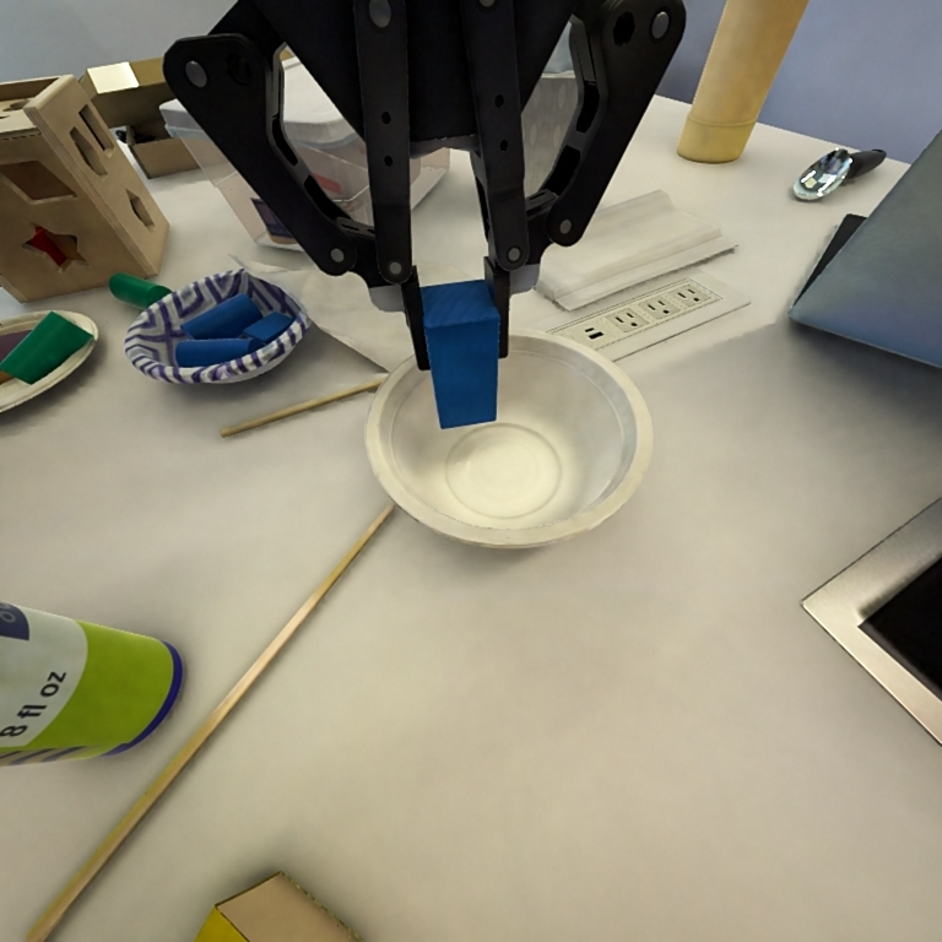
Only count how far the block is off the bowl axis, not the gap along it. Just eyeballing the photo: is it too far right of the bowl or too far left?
It's too far left.
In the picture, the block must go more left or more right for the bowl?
More right
